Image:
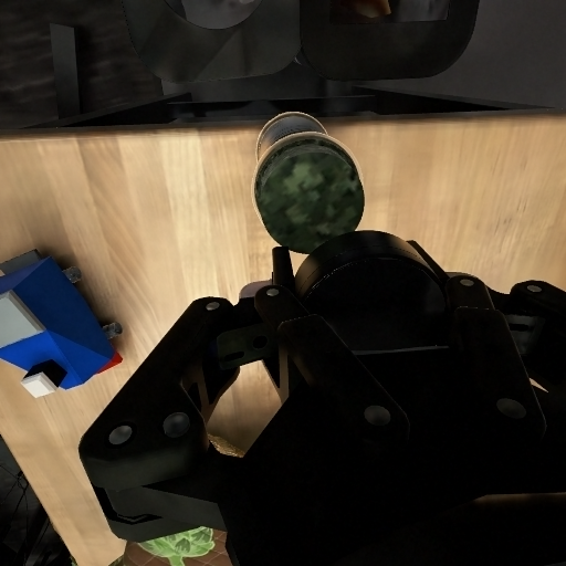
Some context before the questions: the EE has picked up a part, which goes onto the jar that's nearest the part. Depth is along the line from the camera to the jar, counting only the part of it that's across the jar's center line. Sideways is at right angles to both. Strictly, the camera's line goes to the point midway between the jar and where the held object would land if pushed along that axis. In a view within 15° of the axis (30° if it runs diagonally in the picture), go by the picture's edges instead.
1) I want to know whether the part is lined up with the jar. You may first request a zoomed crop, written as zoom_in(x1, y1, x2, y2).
zoom_in(160, 110, 470, 420)
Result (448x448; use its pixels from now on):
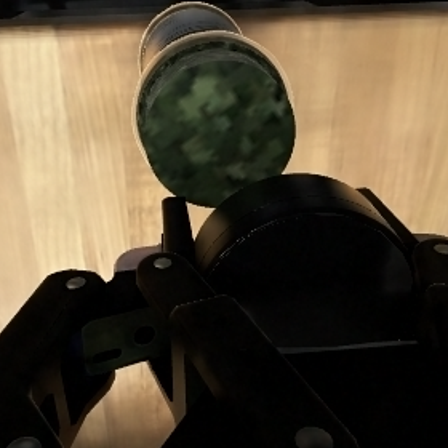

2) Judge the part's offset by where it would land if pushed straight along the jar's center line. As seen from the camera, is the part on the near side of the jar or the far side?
far

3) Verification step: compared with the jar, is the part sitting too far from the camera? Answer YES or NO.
YES

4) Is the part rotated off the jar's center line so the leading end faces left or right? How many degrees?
0°
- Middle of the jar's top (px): [220, 139]
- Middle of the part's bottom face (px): [287, 265]
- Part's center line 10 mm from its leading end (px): [296, 287]
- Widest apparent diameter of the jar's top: 154 px
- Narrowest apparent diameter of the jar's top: 145 px
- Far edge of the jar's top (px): [245, 202]
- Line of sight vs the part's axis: 33°
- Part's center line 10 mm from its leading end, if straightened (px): [296, 287]
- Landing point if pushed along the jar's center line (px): [267, 218]
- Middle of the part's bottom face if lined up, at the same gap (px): [233, 176]
